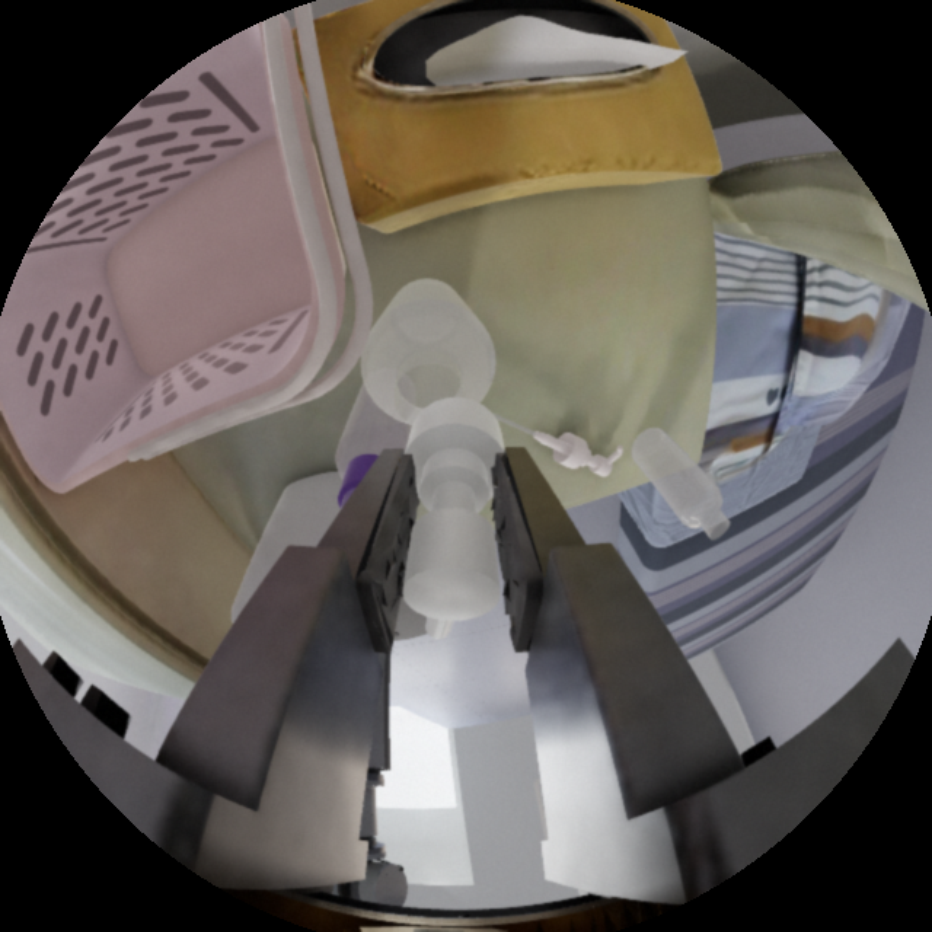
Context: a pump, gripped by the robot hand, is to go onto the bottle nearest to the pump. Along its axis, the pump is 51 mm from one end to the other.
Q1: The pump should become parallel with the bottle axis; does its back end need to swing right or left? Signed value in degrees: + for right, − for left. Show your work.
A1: Leading end at [456, 438]
50 mm back along its center line: [448, 600]
If it were straight, that would be at [484, 597]
The difference has a component of 35.4 px left
At about 6.14 px/mm, that's 35.4 / 6.14 = 5.8 mm
Its back end leans asin(5.8 / 50) = 7° that way, so its leading end points right
Answer: 7
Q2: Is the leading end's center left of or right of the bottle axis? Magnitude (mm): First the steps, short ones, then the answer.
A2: Leading end at [456, 438], bottle at [429, 379]
Gap along the axis ≈ 16.2 mm
Pushed straight on, it lands at [451, 412]
Its miss has a component of 18.6 px right
Scale that way ≈ 3.26 px/mm
Offset = 18.6 / 3.26 = 5.7 mm
Answer: 5.7 mm right
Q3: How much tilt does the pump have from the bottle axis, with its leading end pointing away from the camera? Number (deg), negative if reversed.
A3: 0
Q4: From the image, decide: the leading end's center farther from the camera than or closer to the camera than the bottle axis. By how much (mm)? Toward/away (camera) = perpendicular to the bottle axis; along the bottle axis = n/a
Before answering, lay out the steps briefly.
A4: Leading end at [456, 438], bottle at [429, 379]
Gap along the axis ≈ 16.2 mm
Pushed straight on, it lands at [451, 412]
Its miss has a component of 35.0 px farther from the camera
Scale that way ≈ 2.96 px/mm
Offset = 35.0 / 2.96 = 11.8 mm
Answer: 11.8 mm farther
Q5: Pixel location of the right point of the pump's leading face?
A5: [501, 435]
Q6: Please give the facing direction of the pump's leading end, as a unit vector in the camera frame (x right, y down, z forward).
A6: [0.00, -0.59, 0.81]
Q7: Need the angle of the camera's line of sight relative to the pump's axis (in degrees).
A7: 32
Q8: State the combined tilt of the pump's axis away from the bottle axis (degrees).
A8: 7
